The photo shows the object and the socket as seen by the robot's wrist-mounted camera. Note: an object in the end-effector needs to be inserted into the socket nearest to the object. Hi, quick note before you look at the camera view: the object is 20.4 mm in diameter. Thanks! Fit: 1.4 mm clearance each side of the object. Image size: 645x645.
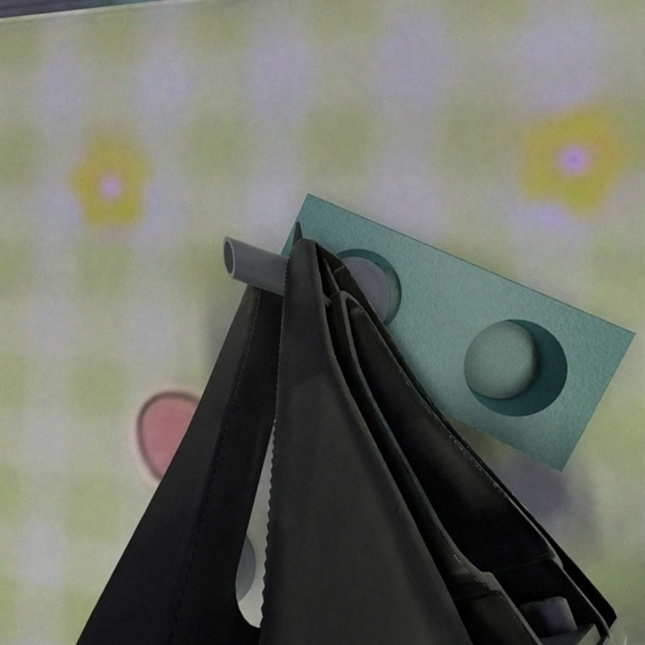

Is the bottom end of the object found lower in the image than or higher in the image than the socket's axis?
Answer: lower
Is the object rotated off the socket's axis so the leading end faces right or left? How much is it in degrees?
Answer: 16.0° right
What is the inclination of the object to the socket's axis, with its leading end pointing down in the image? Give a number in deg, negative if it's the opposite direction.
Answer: 5.7
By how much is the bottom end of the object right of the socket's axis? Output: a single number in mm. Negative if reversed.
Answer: -0.1
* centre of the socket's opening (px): (355, 293)
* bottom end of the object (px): (351, 299)
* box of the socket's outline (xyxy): [312, 248, 401, 339]
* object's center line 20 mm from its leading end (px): (309, 284)
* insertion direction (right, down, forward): [0.23, 0.00, 0.97]
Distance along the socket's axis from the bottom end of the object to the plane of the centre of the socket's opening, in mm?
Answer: Can't tell exactly from nearly end-on: about 0 to 14 mm. A look from the side would help.
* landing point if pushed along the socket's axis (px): (355, 300)
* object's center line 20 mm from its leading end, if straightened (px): (334, 293)
